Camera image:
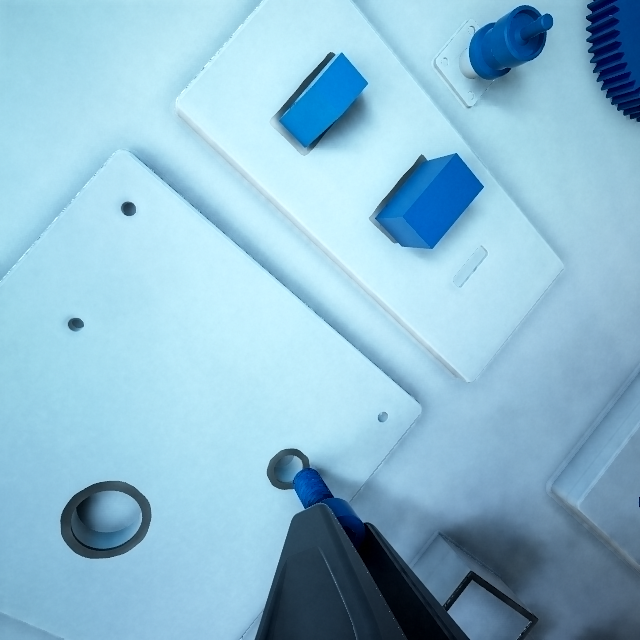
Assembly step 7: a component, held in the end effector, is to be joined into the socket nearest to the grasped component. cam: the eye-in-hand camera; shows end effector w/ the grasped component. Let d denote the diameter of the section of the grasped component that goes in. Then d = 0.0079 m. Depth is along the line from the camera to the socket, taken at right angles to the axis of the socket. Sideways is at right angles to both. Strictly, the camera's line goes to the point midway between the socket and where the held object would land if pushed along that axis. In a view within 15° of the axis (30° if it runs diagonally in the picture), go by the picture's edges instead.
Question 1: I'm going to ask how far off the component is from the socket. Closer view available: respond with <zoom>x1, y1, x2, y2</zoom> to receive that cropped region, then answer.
<zoom>240, 410, 340, 510</zoom>
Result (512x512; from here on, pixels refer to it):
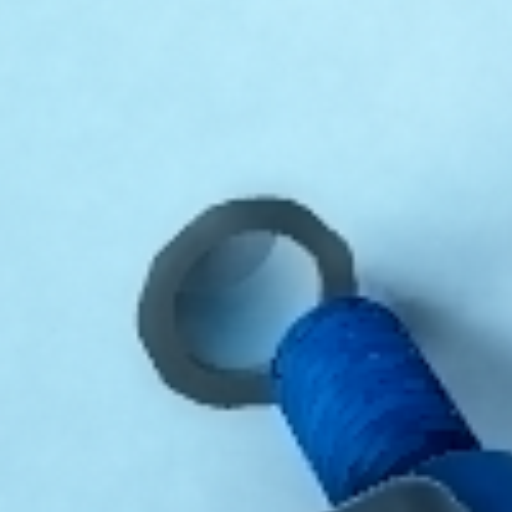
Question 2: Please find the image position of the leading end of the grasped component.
(337, 359)
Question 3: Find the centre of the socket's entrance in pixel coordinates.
(248, 304)
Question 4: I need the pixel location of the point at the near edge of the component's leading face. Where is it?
(308, 302)
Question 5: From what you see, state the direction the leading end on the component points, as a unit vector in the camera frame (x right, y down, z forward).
[-0.32, -0.17, 0.93]
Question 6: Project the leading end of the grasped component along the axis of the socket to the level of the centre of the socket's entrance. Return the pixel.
(314, 317)
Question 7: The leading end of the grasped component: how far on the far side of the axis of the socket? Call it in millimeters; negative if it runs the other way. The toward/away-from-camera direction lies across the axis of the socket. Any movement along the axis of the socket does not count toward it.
2.8
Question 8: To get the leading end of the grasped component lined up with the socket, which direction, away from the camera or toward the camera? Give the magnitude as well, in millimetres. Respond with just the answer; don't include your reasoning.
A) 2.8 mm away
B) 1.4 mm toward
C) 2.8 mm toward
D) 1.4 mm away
C
